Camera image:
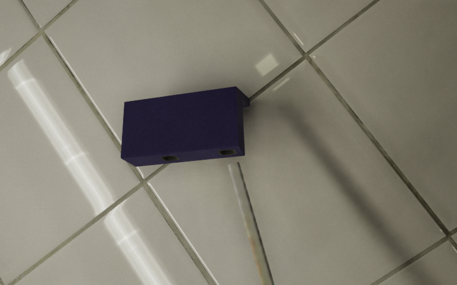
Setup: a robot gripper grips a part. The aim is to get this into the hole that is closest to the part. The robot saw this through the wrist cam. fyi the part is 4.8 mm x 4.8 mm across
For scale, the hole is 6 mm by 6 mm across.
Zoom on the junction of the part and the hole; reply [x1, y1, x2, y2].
[170, 120, 270, 220]
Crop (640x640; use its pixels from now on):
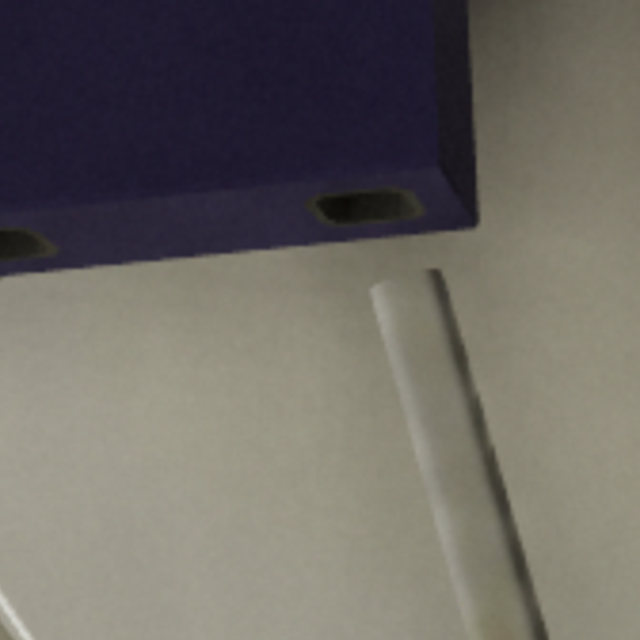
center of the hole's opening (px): [365, 207]
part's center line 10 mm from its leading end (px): [448, 427]
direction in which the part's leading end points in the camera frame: [-0.25, -0.88, 0.41]
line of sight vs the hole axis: 72°
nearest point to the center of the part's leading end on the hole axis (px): [368, 281]
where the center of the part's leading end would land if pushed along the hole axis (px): [405, 214]
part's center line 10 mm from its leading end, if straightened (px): [414, 436]
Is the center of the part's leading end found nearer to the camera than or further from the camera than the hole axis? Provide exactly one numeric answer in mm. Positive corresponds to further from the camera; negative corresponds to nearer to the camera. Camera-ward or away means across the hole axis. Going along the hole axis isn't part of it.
1.9
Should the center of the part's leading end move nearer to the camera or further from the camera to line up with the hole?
nearer
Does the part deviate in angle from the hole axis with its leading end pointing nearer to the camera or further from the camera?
further
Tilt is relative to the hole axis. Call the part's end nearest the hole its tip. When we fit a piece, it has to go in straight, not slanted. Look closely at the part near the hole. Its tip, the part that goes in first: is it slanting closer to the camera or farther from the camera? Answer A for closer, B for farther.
B
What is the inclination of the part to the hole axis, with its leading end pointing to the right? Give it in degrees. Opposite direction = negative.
-13
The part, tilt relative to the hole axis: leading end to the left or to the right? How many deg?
13° left
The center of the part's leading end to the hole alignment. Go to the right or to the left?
left
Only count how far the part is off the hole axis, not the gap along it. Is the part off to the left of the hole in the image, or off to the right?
It's off to the right.
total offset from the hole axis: 3.2 mm
